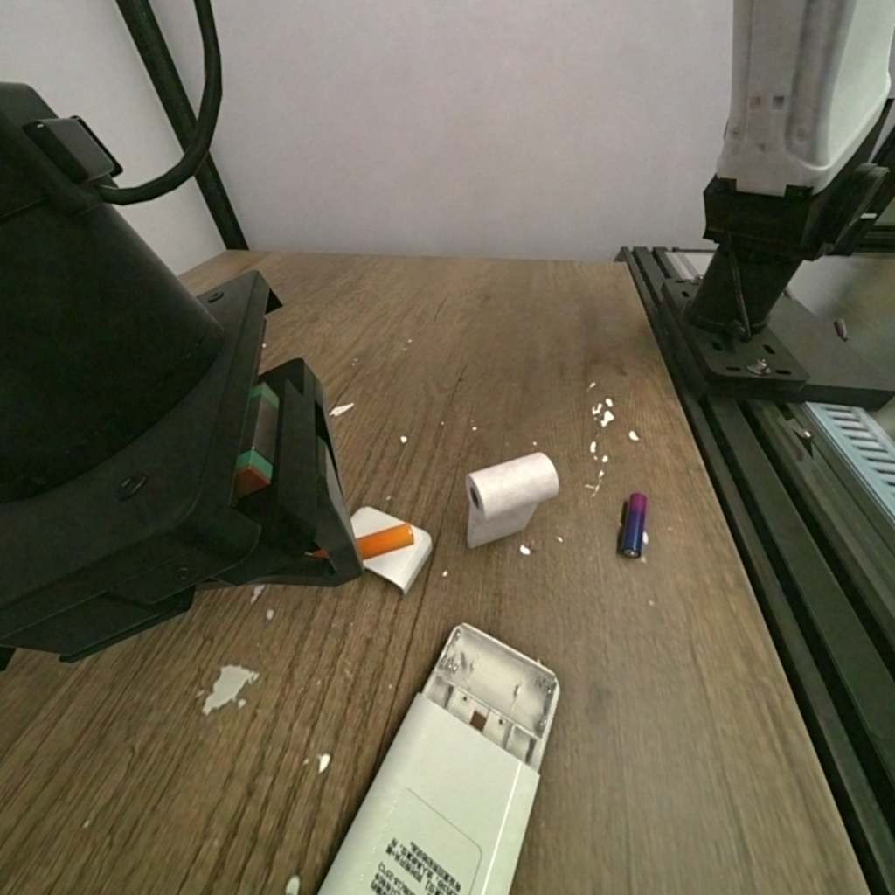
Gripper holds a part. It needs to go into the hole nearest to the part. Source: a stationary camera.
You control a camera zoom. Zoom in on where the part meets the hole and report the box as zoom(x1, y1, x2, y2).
zoom(280, 380, 510, 610)
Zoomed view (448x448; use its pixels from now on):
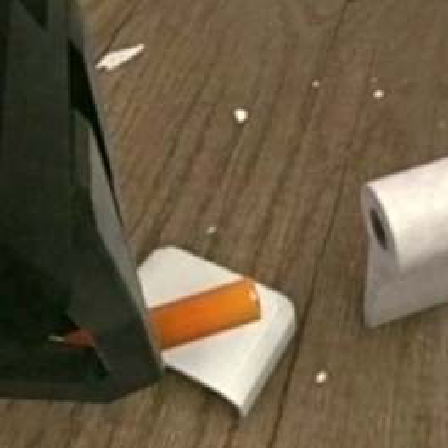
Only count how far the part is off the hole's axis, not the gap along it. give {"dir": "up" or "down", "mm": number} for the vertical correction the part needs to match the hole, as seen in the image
{"dir": "up", "mm": 6}
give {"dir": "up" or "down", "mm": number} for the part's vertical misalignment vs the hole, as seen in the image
{"dir": "down", "mm": 6}
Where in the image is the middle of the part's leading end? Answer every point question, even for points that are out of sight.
(257, 297)
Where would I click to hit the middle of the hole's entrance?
(378, 229)
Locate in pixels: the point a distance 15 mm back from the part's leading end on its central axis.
(194, 317)
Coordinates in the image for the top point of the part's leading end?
(251, 275)
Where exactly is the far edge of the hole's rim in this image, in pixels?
(373, 231)
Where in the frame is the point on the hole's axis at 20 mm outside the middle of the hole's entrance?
(300, 255)
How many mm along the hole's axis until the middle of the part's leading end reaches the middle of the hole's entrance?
32 mm
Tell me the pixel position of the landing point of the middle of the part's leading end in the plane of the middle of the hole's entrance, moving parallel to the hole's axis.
(386, 253)
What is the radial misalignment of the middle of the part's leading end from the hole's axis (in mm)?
6
